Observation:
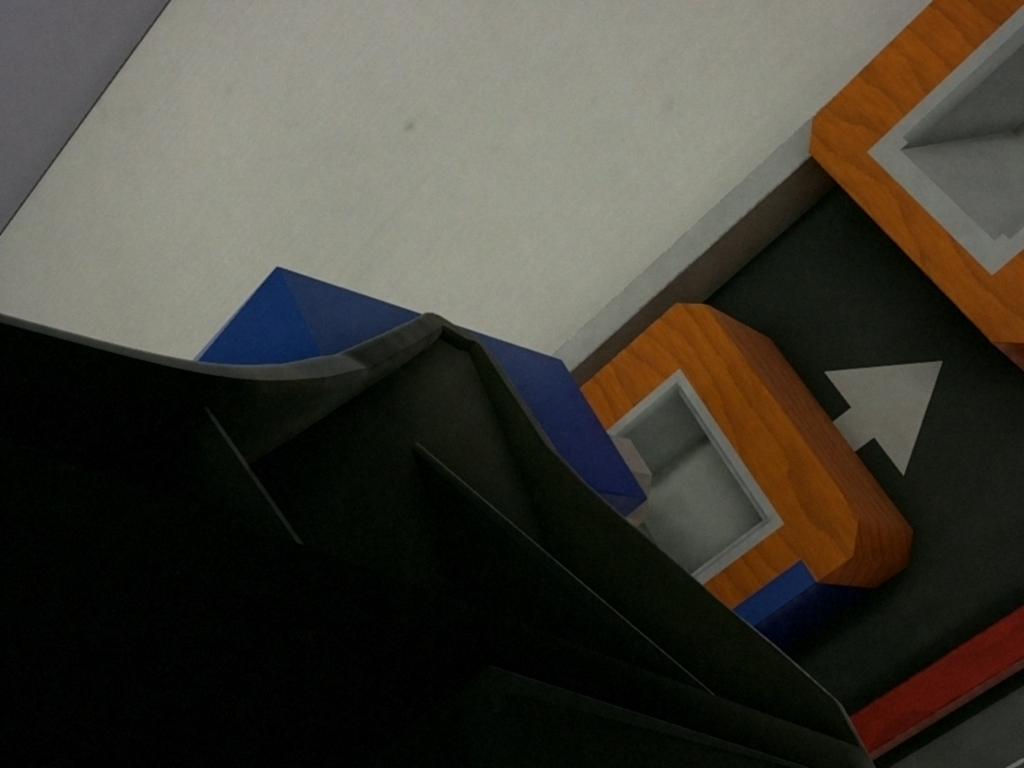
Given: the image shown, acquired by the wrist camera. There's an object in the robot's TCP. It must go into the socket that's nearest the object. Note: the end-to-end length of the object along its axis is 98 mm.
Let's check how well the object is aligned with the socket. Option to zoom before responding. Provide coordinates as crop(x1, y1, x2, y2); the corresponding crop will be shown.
crop(510, 270, 880, 640)
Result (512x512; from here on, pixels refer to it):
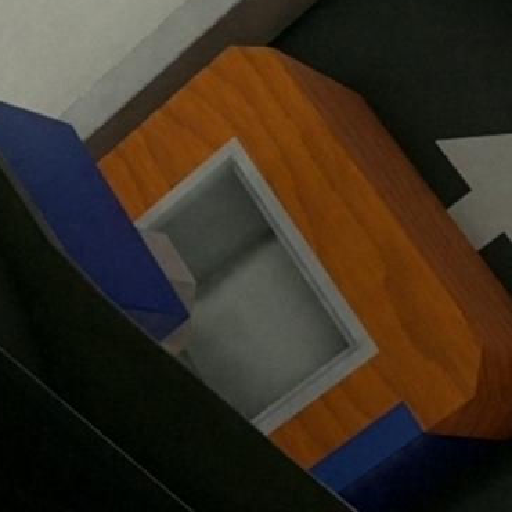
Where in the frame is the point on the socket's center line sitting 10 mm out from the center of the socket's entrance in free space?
(168, 312)
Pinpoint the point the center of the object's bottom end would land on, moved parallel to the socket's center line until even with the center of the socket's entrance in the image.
(188, 315)
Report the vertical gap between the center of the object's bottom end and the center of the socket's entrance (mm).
16.5 mm
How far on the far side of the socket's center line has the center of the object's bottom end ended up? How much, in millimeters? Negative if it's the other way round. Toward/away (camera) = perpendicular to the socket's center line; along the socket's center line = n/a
2.4
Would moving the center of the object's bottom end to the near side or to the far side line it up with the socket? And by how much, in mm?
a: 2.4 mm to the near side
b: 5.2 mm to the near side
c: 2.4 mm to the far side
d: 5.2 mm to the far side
a
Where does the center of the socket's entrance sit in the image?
(203, 319)
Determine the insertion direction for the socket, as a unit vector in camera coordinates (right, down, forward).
[0.59, 0.18, 0.78]
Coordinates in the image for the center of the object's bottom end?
(128, 303)
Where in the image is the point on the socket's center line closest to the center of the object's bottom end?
(143, 307)
